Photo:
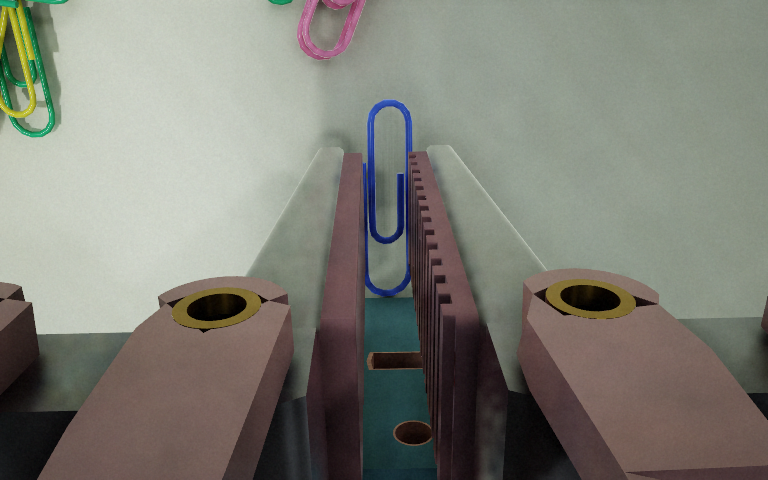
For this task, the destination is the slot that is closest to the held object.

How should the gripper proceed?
Swing the held object's rear end 3° to the near side, pivoting on its leading end. Twist it 12° clockwise, as seen from its rear end. Move the held object 0.003 m right and 0.003 m to the near side. Then slide it straight in.
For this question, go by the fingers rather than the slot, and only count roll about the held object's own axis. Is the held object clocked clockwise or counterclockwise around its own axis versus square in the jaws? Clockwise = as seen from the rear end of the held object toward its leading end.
counterclockwise
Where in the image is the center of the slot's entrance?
[408, 360]
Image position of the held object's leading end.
[388, 296]
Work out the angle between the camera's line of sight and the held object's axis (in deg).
69
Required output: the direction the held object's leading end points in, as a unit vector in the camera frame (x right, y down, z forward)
[0.02, 0.96, 0.28]
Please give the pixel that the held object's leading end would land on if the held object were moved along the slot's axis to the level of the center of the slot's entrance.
[389, 353]
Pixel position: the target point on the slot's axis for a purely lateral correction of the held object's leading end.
[408, 302]
